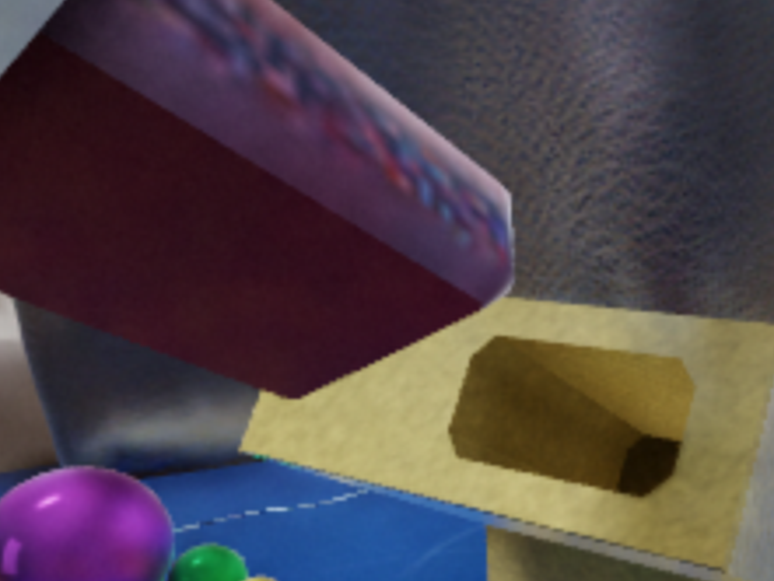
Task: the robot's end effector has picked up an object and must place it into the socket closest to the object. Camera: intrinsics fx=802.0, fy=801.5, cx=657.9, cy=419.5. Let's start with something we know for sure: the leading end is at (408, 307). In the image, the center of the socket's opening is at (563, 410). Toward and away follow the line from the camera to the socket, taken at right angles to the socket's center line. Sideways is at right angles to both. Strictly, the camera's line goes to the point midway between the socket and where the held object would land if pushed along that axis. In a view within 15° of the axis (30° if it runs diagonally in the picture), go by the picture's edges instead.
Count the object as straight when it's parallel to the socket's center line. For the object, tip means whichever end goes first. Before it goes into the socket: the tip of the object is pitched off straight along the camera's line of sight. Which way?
Toward the lens

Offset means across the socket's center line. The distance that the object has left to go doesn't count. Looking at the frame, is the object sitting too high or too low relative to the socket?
Too high

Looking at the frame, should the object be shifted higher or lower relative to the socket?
Lower

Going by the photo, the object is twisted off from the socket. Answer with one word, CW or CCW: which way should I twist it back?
CW

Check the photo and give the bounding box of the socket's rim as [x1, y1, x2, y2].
[439, 332, 702, 503]

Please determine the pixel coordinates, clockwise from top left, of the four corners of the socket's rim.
(478, 332), (702, 360), (665, 503), (439, 454)

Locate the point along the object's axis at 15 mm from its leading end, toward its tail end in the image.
(210, 198)

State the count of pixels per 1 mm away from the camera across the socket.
8.4

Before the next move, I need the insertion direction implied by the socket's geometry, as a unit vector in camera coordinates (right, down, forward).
[0.39, 0.28, 0.88]

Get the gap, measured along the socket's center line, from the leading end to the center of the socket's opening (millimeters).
24 mm

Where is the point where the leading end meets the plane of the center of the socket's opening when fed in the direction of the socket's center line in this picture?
(566, 404)
